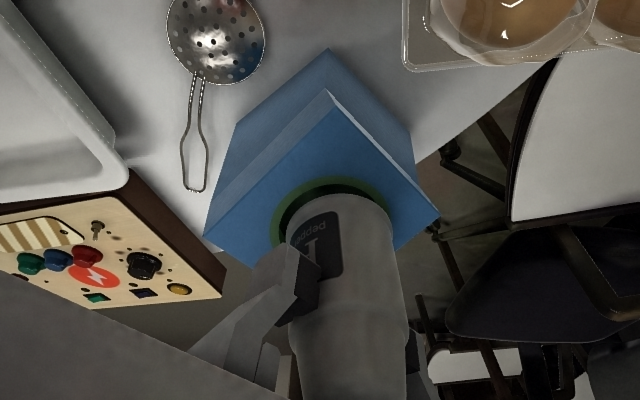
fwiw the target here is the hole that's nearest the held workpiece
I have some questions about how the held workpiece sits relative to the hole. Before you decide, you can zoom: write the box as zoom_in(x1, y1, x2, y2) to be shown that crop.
zoom_in(160, 60, 500, 400)
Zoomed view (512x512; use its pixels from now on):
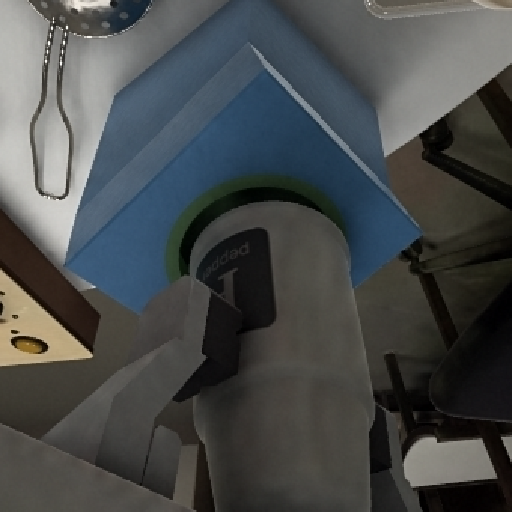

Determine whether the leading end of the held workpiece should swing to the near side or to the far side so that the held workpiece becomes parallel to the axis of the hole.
Far side

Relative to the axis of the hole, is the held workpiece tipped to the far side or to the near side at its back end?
Far side

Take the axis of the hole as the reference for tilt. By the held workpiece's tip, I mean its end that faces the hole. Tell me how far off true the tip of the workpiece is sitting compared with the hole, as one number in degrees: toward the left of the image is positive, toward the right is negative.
-8°

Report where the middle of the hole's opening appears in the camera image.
(257, 257)

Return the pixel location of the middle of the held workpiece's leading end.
(269, 265)

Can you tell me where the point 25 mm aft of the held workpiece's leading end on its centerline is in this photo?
(276, 331)

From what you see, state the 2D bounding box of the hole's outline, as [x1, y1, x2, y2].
[178, 187, 334, 317]

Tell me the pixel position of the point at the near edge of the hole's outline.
(237, 190)

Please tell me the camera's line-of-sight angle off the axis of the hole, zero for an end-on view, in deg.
36

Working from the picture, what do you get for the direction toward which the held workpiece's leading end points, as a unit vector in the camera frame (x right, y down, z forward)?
[-0.02, -0.59, 0.81]

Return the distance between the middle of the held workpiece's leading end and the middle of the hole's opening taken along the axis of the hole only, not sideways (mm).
5.1

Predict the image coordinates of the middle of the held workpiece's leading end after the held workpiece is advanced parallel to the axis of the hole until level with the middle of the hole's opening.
(266, 254)
